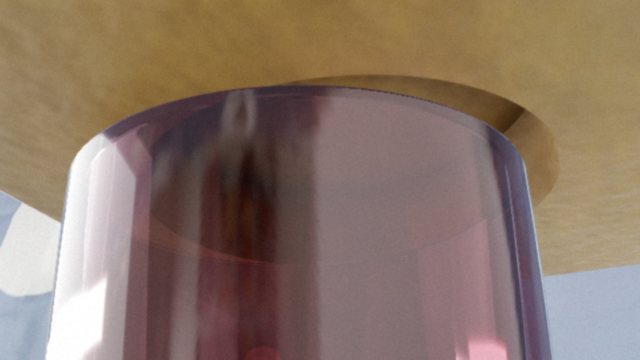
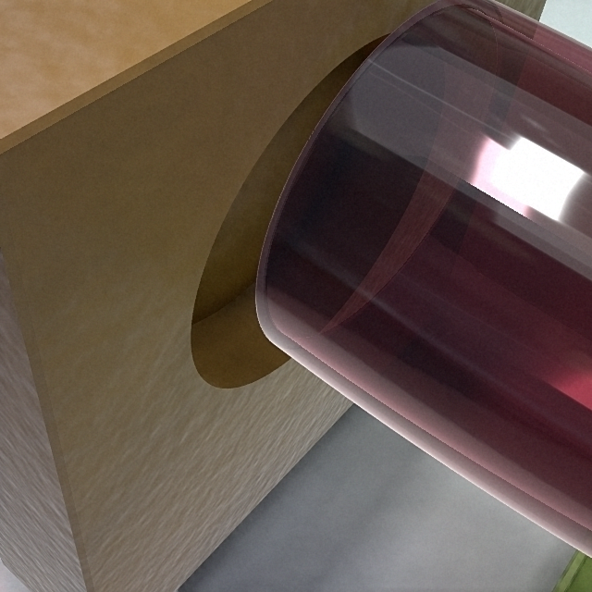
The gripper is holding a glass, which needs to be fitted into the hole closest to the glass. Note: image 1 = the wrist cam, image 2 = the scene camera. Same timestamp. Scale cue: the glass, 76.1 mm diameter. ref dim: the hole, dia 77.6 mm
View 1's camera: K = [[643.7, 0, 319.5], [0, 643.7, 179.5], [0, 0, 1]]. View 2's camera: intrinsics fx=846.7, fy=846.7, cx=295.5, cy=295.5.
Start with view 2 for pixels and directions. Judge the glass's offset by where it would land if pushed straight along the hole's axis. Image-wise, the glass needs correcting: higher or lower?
Lower

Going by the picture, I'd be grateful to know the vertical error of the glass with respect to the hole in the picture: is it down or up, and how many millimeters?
Up, 12.1 mm

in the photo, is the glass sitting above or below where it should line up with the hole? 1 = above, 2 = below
1

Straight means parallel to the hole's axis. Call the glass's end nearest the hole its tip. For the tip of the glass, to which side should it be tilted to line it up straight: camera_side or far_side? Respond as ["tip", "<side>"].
["tip", "camera_side"]

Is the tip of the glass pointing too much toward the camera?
No

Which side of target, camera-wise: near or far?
Far.

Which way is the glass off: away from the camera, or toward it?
away

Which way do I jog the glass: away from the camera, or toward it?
toward
